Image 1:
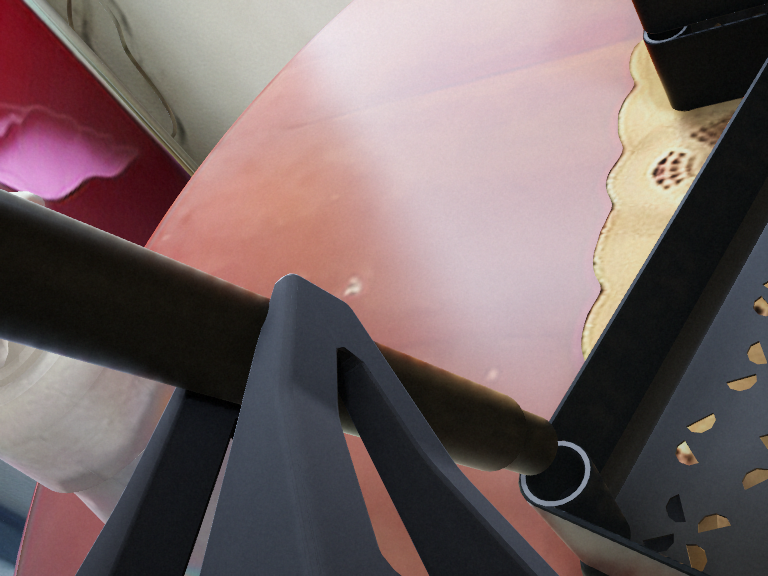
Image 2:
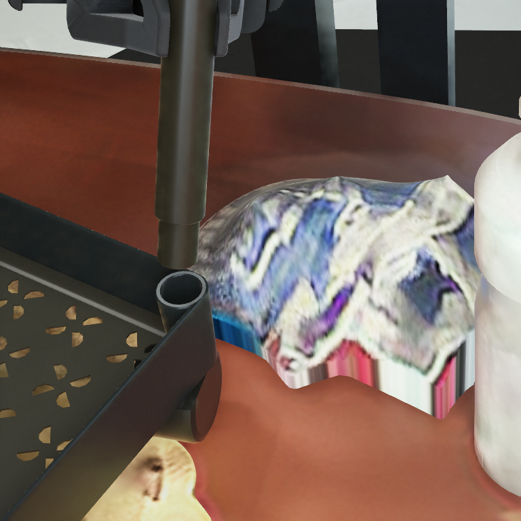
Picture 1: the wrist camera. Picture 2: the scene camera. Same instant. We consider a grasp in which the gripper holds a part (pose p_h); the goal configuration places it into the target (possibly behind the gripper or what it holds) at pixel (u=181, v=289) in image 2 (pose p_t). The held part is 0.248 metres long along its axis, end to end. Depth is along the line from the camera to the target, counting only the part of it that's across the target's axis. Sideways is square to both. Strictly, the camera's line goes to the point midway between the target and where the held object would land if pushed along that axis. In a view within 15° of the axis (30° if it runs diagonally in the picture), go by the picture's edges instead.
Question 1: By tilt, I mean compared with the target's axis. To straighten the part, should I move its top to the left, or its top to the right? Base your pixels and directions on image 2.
Top to the left
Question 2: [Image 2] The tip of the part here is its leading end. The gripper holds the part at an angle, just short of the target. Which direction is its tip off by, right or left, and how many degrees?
Left, 13 degrees
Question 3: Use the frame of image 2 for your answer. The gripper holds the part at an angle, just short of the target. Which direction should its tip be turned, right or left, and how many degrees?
Right, 13 degrees
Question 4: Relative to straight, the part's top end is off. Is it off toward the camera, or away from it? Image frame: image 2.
away
